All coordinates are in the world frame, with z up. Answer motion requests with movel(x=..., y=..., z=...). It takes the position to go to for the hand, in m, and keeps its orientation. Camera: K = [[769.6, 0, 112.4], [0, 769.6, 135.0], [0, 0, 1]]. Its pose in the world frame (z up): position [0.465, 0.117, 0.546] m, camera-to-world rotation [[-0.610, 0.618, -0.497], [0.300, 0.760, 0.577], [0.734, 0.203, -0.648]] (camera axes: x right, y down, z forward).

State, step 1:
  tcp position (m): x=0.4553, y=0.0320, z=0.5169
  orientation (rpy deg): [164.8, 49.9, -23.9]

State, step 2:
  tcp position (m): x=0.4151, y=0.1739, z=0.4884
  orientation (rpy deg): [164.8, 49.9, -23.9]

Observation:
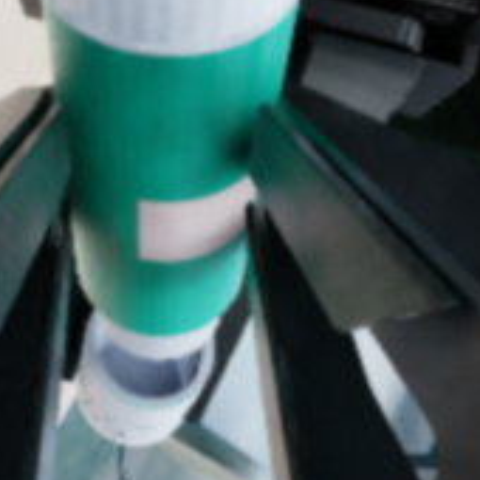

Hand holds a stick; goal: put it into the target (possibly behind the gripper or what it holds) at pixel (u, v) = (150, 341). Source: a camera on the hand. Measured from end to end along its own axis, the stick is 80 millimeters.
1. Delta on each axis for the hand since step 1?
x=-0.0402, y=0.1419, z=-0.0285

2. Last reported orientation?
[164.8, 49.9, -23.9]
